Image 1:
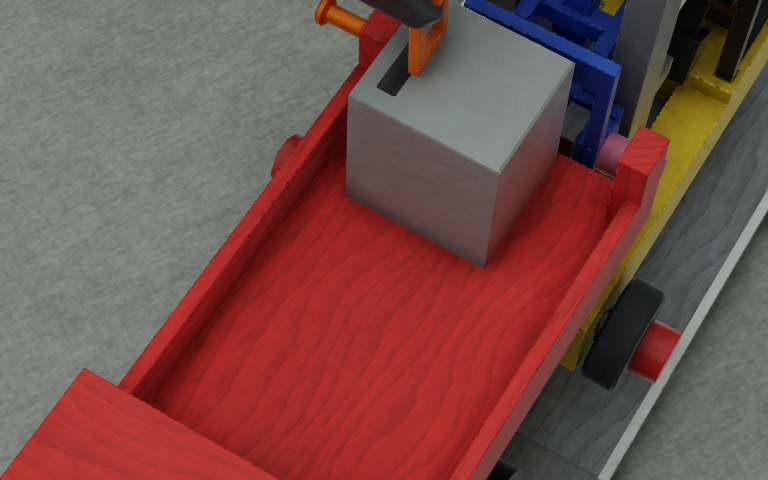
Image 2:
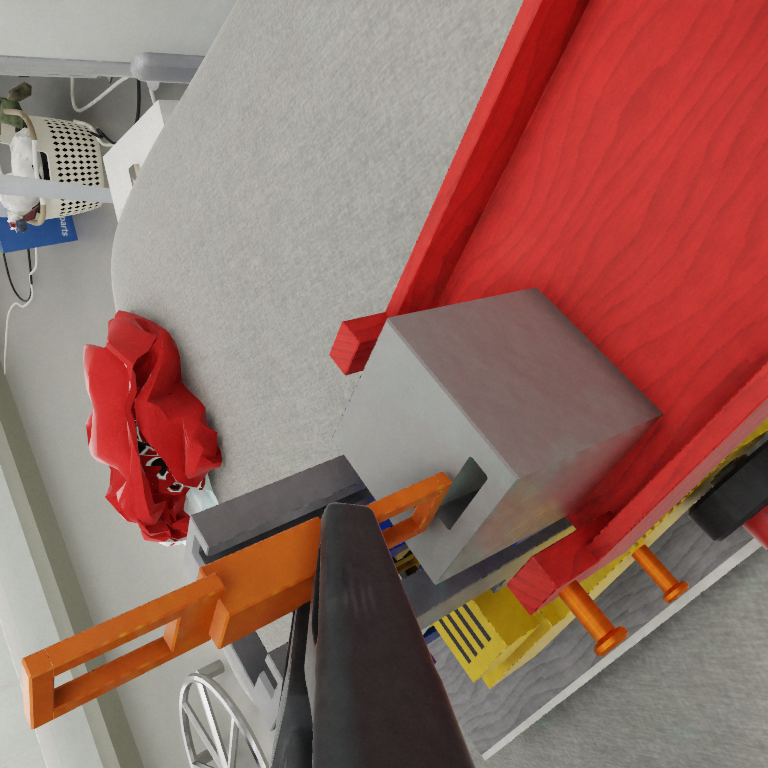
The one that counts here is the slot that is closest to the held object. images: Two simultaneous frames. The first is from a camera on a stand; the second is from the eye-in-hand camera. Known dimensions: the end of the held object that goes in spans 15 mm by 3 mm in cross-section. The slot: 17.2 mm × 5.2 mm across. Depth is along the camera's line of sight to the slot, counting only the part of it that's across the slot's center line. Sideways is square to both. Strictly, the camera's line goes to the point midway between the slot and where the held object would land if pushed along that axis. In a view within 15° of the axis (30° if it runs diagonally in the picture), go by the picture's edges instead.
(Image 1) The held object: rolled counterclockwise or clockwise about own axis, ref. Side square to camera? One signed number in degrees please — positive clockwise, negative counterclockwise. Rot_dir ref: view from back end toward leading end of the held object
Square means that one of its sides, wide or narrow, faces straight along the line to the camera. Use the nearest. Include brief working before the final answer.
Across its leading end, its midline runs from (421, 49) to (433, 54)
Square to the camera, that would run from (421, 51) to (434, 52)
So it's rolled about 24° clockwise
=> 24
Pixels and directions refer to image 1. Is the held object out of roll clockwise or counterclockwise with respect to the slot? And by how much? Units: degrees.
4° counterclockwise
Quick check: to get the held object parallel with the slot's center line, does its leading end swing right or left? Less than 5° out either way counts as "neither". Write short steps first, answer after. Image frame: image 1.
Leading end at (427, 52)
10 mm back along its center line: (428, 26)
If it were straight, that would be at (429, 27)
The difference has a component of 1.0 px left
At about 4.38 px/mm, that's 1.0 / 4.38 = 0.2 mm
Its back end leans asin(0.2 / 10) = 1° that way, so its leading end points right
=> neither
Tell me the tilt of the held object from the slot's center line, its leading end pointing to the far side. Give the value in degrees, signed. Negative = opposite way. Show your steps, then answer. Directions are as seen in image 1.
If it were straight, the held object would be seen about 35° from end-on
It's seen about 36° from end-on
Its back end leans 36 - 35 = 1° to the far side, so its leading end points to the near side
=> -1
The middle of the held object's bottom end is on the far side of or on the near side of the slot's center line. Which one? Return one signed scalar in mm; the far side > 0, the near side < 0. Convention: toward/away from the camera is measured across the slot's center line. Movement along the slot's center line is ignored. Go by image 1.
3.8
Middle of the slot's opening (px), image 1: (404, 66)
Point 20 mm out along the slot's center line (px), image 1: (407, 15)
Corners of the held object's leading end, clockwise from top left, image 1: (436, 26), (447, 31), (418, 78), (407, 73)
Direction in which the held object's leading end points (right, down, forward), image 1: [-0.01, 0.51, 0.86]
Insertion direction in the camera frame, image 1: [-0.03, 0.49, 0.87]
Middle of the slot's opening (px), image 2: (459, 494)
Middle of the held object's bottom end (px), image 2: (434, 501)
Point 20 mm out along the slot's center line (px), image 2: (374, 531)
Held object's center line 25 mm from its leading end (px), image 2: (329, 551)
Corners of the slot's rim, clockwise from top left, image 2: (470, 455), (488, 477), (449, 531), (433, 509)
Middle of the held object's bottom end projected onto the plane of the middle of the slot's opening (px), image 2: (438, 499)
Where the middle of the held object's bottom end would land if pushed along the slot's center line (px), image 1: (427, 54)
